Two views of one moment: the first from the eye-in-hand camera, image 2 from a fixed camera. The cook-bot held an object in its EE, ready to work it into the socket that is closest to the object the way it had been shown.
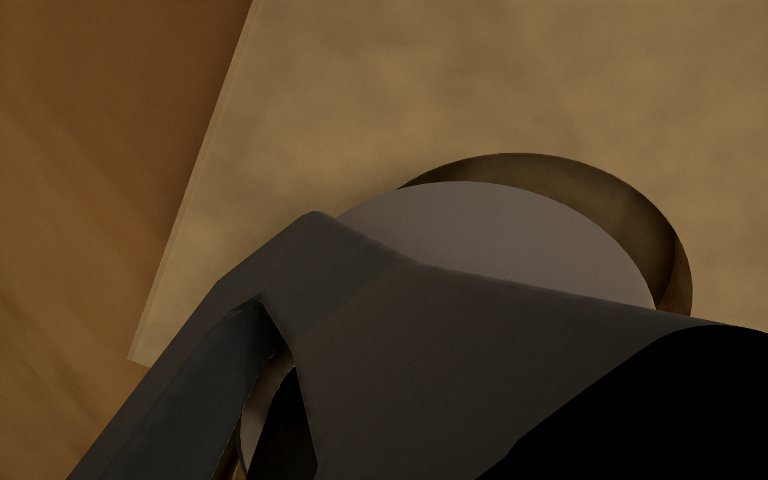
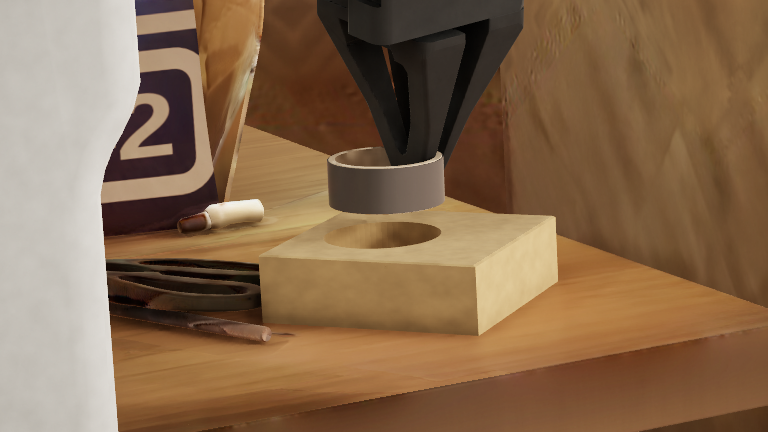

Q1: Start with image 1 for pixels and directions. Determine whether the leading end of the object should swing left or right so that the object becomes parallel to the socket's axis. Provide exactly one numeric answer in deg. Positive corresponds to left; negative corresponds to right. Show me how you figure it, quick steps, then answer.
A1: Leading end at [460, 348]
10 mm back along its center line: [458, 408]
If it were straight, that would be at [459, 409]
The difference has a component of 0.4 px left
At about 9.39 px/mm, that's 0.4 / 9.39 = 0.0 mm
Its tail end leans asin(0.0 / 10) = 0° that way
So: 0
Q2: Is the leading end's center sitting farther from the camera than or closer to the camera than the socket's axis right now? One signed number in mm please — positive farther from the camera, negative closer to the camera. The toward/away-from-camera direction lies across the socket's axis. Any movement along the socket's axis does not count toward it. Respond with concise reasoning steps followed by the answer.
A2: Image 1: leading end at [460, 348], socket at [509, 310]
Image 2: leading end at [386, 202], socket at [382, 235]
Let g be the gap along the axis, d the offset away from image 1's camera, and s the offset to the right in image 1
s ≈ -6.1 mm
In image 1 it looks 4.3 mm out along the axis: 0.61 g + 0.79 d + 0.04 s = 4.3
In image 2 it looks 12.2 mm out along the axis: 0.97 g - 0.01 d - 0.22 s = 12.2
Solving: g = 11.2 mm, d = -2.9 mm
So: -2.9
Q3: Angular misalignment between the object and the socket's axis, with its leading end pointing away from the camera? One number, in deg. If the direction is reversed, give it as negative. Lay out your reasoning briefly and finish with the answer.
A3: If it were straight, the object would be seen about 40° from end-on
It's seen about 39° from end-on
Its tail end leans 40 - 39 = 1° closer to the camera, so its leading end points farther from the camera
So: 1
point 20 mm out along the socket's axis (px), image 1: [516, 421]
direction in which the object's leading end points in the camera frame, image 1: [0.10, -0.52, 0.85]
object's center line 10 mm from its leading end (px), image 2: [385, 177]
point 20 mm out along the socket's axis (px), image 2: [379, 183]
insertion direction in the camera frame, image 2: [0.05, 0.97, 0.22]
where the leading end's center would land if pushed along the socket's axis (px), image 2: [388, 231]
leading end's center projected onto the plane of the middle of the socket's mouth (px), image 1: [462, 292]
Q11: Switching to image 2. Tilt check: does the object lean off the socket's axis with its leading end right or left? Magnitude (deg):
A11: 1 degree left
